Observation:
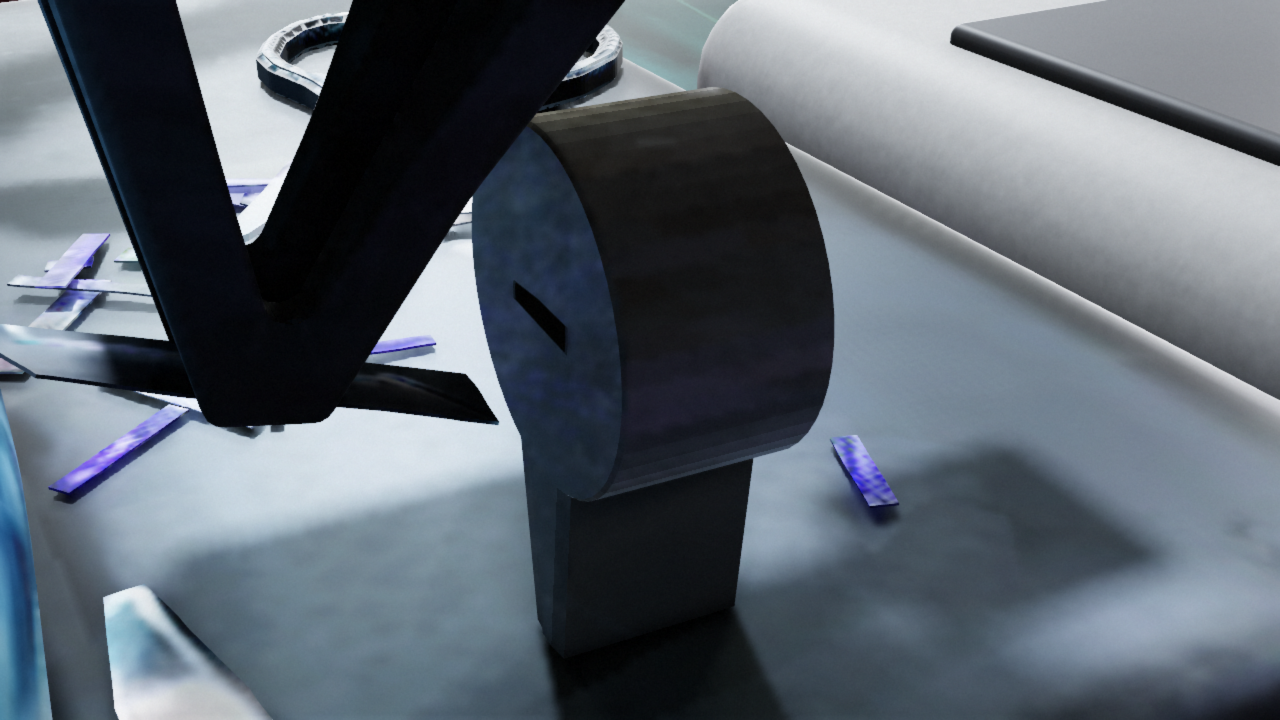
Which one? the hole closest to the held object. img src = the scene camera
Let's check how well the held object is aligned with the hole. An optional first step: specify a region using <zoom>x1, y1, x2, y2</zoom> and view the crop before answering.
<zoom>0, 0, 720, 720</zoom>
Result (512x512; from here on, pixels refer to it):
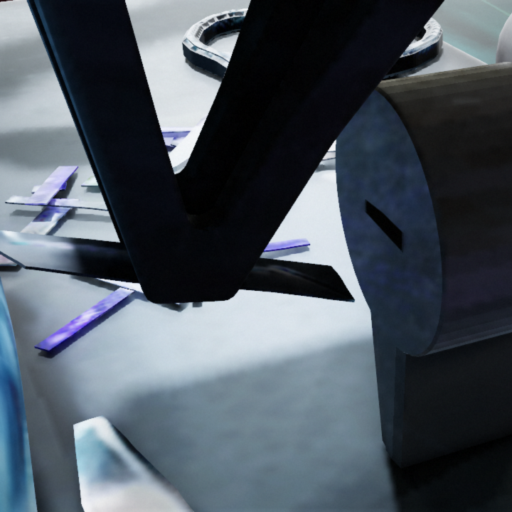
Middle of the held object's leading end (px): [343, 282]
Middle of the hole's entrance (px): [383, 222]
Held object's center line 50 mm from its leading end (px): [62, 254]
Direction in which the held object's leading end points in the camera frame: [0.85, 0.11, 0.52]
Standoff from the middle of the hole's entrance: 9 mm
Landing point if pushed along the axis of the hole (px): [386, 273]
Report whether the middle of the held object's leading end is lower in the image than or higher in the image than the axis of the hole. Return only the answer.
Lower
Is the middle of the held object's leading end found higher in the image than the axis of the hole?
No
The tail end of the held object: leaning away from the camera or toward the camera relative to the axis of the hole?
Toward
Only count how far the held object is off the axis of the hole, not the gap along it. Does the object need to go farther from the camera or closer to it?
Closer to the camera, by 4 mm.
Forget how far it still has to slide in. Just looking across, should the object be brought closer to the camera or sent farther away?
closer
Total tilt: 20°
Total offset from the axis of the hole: 10 mm
